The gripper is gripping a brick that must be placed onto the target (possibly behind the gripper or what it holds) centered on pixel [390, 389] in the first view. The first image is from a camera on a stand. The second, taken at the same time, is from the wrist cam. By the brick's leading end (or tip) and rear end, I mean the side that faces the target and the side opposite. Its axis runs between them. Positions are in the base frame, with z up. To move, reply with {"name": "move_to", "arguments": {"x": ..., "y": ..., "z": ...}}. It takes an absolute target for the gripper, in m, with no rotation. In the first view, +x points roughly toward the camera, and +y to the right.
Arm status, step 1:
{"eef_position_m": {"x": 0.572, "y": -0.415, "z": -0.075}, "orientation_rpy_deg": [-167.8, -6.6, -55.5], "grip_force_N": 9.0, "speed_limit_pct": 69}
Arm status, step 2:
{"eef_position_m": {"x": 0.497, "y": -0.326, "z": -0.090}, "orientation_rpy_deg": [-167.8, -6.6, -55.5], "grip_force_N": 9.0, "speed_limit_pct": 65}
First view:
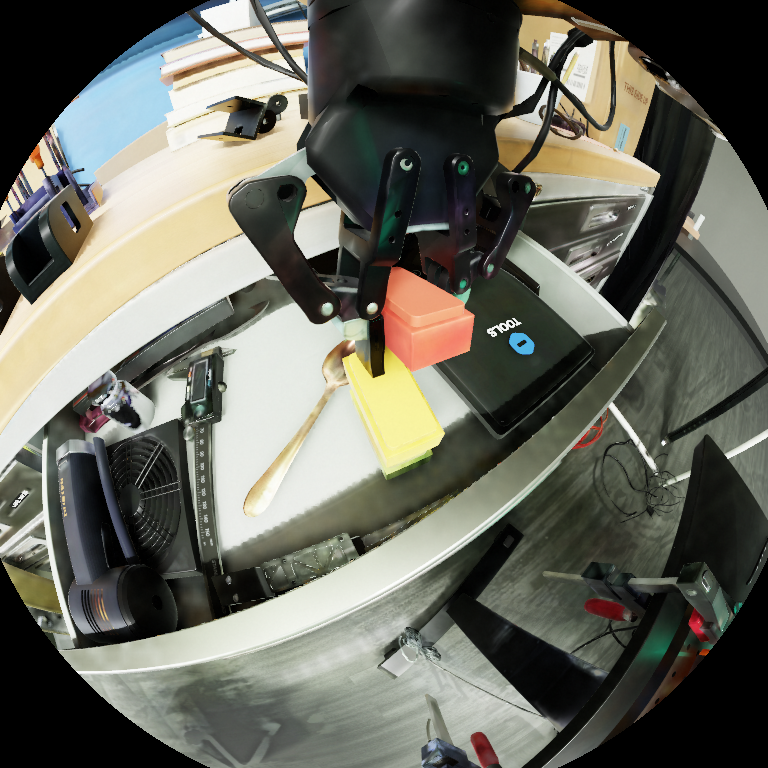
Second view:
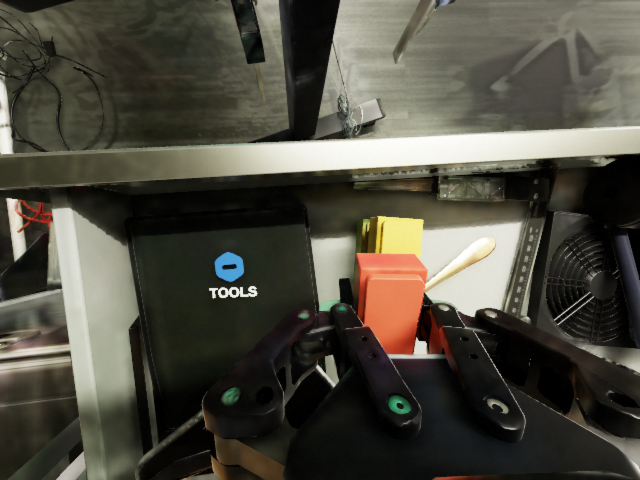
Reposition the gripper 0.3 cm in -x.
{"name": "move_to", "arguments": {"x": 0.494, "y": -0.326, "z": -0.090}}
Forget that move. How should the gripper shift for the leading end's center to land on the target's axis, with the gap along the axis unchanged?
{"name": "move_to", "arguments": {"x": 0.523, "y": -0.331, "z": -0.090}}
